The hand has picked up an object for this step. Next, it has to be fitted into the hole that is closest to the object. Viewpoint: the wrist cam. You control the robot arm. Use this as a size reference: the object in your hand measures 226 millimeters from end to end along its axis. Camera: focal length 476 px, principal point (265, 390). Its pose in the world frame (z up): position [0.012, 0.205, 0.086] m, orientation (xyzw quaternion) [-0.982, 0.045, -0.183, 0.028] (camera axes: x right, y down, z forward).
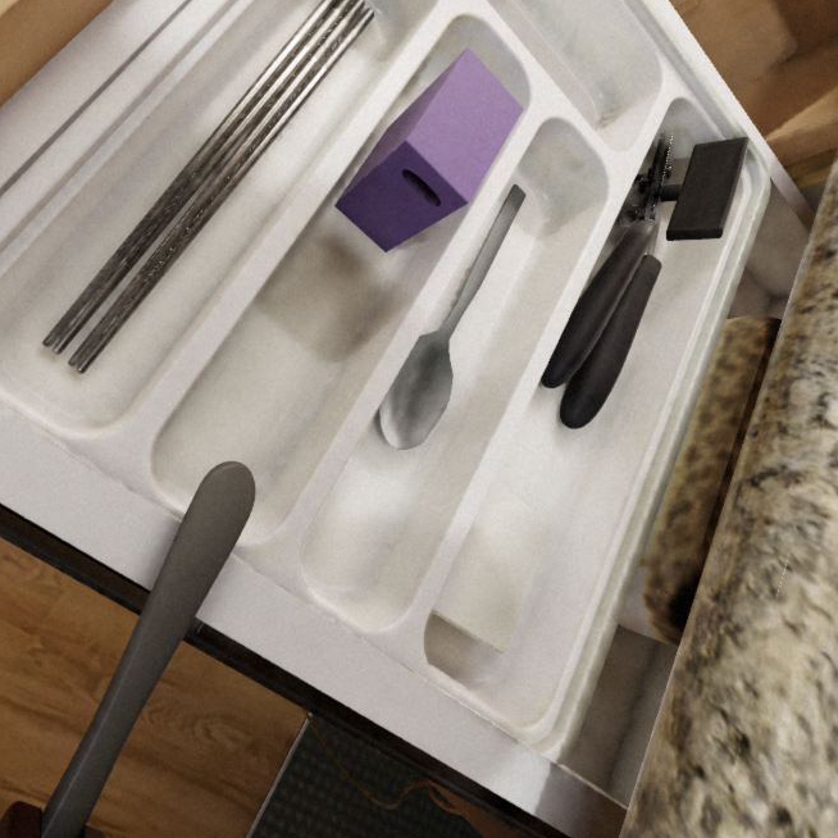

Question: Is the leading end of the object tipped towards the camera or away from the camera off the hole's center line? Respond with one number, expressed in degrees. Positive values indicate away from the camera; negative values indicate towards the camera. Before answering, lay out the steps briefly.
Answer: If it were straight, the object would be seen about 84° from end-on
It's seen about 72° from end-on
Its back end leans 84 - 72 = 12° towards the camera, so its leading end points away from the camera
=> 12
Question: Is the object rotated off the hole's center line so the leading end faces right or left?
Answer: left
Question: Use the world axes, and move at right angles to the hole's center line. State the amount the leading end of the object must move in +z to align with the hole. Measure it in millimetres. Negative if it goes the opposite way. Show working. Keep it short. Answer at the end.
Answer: Move right ≈ 1.4 mm, along [0.73, -0.61, 0.31]
Move away from the camera ≈ -3.9 mm, along [0.24, -0.20, -0.95]
z: 1.4 × 0.31 + -3.9 × -0.95 = 4.1 mm
=> 4.1
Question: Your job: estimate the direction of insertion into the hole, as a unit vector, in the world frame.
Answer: [0.65, 0.76, 0.00]
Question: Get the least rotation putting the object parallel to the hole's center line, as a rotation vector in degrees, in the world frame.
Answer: [10, -8, -1]
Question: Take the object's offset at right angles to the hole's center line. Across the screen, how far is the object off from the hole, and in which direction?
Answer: 1.4 mm to the left
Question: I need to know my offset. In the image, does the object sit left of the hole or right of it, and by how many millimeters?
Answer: Left of it, 1.4 mm
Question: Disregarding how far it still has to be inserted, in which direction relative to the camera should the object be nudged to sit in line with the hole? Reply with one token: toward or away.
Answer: toward
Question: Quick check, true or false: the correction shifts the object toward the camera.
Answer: True
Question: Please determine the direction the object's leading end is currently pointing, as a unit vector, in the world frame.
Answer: [0.62, 0.75, -0.22]
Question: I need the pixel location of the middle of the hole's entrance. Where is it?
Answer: (421, 188)
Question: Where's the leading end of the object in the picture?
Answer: (243, 464)
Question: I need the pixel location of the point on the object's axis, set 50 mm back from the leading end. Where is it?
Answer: (166, 612)
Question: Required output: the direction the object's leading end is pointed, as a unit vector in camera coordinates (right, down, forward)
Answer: [0.42, -0.78, 0.46]
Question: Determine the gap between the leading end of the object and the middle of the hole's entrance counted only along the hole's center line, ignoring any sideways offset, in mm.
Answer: 130.6 mm
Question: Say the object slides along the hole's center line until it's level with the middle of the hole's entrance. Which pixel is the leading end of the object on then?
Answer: (414, 192)
